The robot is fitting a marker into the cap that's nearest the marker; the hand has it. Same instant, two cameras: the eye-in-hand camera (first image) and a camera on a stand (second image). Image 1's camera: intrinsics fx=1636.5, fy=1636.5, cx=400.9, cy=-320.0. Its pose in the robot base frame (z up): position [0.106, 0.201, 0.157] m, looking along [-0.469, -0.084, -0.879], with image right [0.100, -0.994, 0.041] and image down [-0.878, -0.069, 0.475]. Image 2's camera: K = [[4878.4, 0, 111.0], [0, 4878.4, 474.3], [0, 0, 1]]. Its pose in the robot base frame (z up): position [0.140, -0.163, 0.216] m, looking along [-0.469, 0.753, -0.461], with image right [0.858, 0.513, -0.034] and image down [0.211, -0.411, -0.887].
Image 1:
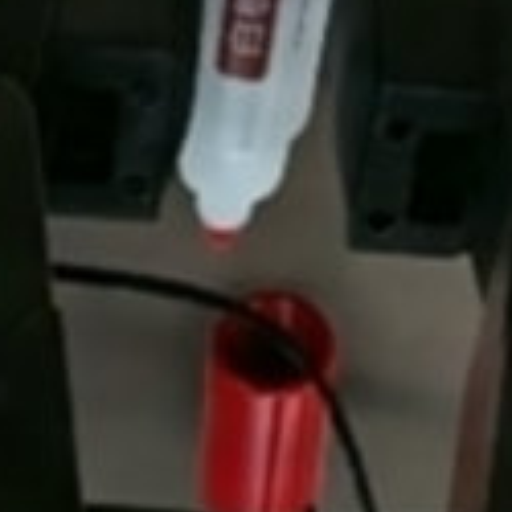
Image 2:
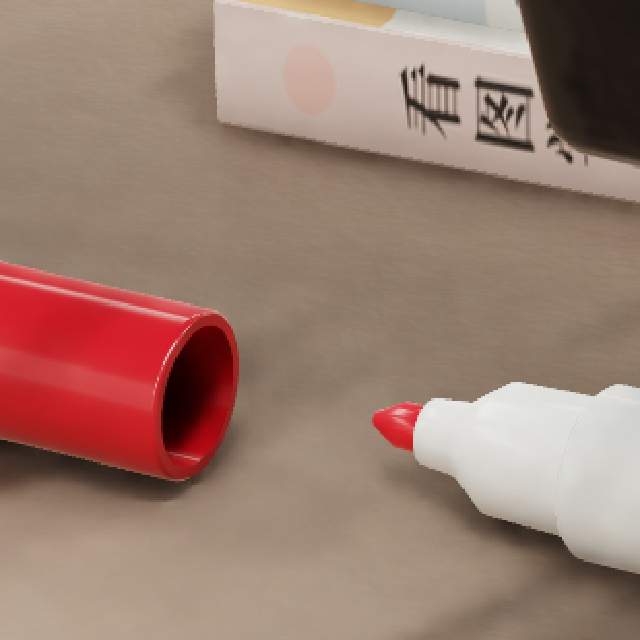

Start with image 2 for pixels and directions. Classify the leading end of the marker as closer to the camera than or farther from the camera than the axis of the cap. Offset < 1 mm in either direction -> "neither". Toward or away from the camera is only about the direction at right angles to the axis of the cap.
Farther
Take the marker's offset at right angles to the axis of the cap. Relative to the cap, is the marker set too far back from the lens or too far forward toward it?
Too far back from the lens, 8 mm.
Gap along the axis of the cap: 15 mm
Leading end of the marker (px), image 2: [376, 419]
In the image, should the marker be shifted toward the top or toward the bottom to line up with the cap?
Toward the bottom
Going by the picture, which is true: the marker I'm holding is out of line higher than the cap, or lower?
higher
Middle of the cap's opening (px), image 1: [272, 341]
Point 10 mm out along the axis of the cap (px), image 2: [290, 418]
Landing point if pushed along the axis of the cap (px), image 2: [239, 386]
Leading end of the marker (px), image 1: [218, 241]
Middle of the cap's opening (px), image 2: [198, 396]
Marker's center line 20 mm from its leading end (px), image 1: [236, 128]
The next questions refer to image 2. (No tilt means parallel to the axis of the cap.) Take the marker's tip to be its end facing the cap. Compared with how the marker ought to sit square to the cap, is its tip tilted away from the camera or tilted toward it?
Away from the camera
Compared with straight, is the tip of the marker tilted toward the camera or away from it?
The tip is tilted 4° away from the camera.
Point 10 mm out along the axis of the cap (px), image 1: [277, 287]
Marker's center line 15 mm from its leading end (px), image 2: [513, 451]
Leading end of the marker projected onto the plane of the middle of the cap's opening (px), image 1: [213, 323]
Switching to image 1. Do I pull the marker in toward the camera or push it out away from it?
Pull it in toward the camera, 2 mm.
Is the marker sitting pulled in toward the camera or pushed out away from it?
Pushed out away from the camera, 2 mm.
